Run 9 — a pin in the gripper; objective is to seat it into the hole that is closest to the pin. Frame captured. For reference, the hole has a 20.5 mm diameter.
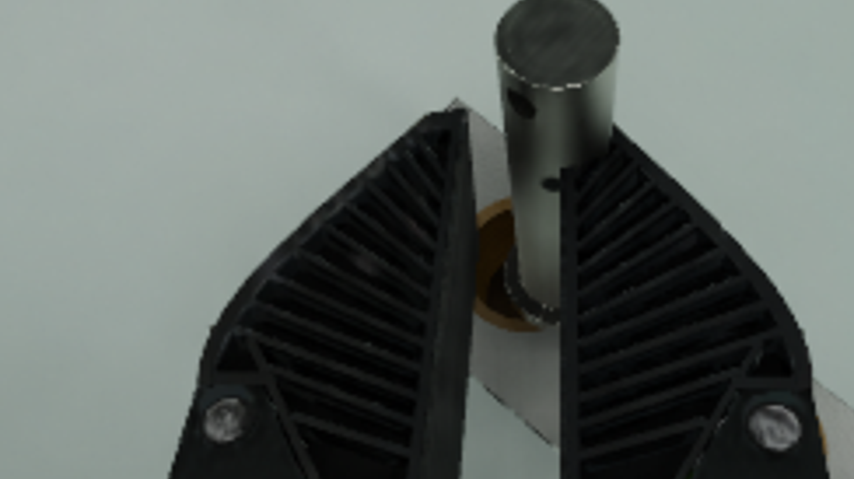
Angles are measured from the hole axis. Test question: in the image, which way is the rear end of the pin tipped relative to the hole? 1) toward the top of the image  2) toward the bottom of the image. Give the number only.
1

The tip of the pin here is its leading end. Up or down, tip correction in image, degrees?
Up 13°

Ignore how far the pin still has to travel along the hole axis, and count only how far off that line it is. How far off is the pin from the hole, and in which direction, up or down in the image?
3.6 mm down

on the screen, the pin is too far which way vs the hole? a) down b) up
a

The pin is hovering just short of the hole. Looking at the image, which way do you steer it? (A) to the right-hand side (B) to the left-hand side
B
